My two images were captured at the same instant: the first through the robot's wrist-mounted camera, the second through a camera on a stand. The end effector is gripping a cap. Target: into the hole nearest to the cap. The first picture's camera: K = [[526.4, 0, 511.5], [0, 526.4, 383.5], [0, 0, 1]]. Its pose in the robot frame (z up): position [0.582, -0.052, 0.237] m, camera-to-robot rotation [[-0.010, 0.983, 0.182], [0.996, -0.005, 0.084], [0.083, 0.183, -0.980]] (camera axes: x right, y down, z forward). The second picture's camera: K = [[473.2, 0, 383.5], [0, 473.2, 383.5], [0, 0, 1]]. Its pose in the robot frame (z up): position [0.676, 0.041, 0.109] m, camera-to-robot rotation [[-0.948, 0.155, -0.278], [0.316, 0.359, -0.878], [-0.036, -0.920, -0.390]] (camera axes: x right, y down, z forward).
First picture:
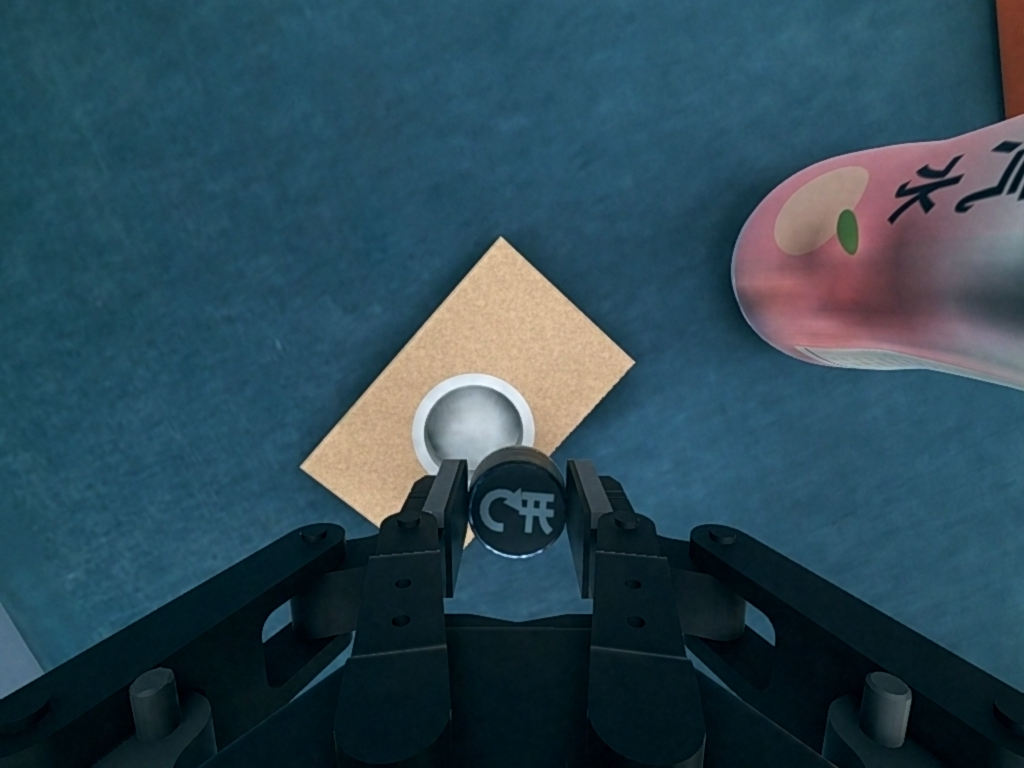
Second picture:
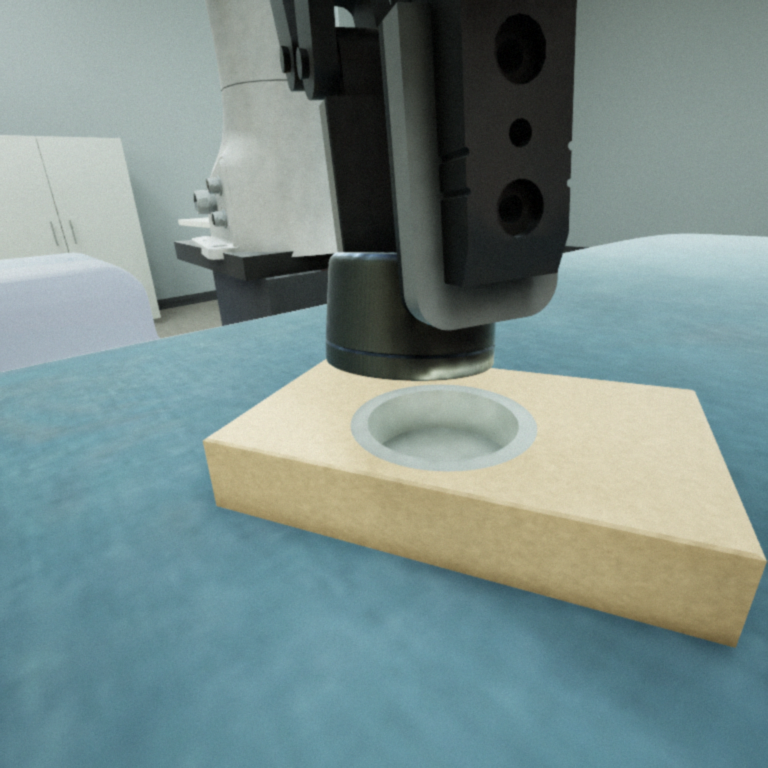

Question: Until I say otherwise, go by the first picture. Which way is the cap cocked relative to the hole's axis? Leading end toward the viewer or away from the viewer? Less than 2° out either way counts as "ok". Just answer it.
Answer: Away
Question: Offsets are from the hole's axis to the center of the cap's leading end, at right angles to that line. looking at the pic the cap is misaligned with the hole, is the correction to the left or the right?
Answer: to the left
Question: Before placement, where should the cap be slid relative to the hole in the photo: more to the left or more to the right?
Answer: It should be slid more to the left.
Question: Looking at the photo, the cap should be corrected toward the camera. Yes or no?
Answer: Yes
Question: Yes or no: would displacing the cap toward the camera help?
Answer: Yes
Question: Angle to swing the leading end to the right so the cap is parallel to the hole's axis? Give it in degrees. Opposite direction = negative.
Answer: -5
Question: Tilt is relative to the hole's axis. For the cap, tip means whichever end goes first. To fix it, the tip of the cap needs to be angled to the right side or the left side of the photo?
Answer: It needs to be angled to the left side.
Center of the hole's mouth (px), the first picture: (473, 433)
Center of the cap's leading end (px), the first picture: (517, 491)
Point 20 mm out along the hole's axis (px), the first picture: (474, 451)
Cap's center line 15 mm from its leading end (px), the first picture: (517, 506)
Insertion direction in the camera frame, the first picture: [-0.08, -0.18, 0.98]
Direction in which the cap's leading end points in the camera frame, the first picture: [0.02, -0.09, 1.00]
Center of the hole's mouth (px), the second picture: (441, 420)
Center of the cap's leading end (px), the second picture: (408, 359)
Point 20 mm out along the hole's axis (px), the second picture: (442, 339)
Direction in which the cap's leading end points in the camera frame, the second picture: [-0.02, 0.96, 0.27]
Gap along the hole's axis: 21.7 mm
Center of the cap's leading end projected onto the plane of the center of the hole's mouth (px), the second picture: (410, 460)
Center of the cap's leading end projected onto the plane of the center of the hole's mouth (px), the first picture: (511, 468)
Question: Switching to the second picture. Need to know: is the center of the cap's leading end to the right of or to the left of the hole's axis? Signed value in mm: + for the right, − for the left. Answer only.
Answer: -6.8
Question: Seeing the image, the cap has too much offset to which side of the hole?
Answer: The left
